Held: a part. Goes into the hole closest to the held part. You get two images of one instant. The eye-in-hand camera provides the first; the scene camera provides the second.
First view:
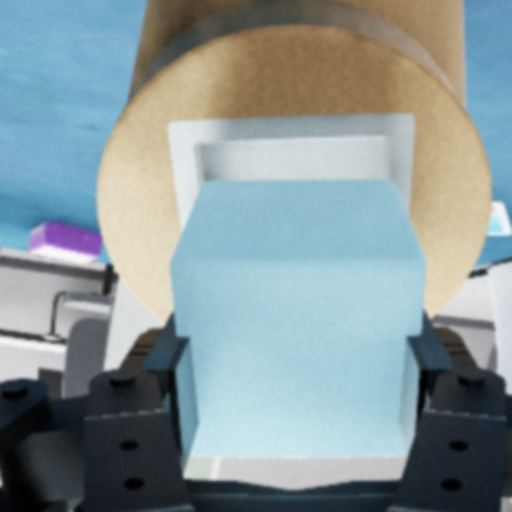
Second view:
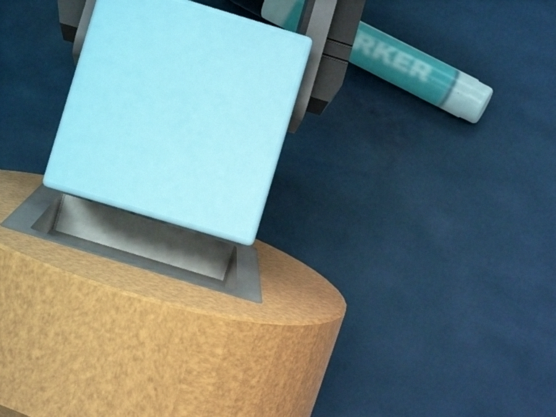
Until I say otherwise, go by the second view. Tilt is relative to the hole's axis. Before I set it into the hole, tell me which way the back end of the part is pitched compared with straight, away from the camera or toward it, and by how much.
Away from the camera by 10°
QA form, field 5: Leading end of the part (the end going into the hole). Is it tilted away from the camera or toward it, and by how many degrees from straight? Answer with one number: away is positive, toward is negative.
-10°
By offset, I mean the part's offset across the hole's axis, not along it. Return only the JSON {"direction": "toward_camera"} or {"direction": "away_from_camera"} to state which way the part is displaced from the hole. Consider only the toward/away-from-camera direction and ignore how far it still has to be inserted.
{"direction": "toward_camera"}
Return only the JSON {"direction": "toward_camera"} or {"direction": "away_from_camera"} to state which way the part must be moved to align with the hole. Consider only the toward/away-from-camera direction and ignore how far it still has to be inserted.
{"direction": "away_from_camera"}
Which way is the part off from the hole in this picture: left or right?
right
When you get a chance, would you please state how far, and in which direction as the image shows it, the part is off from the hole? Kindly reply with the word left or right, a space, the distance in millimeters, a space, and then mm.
right 0.6 mm
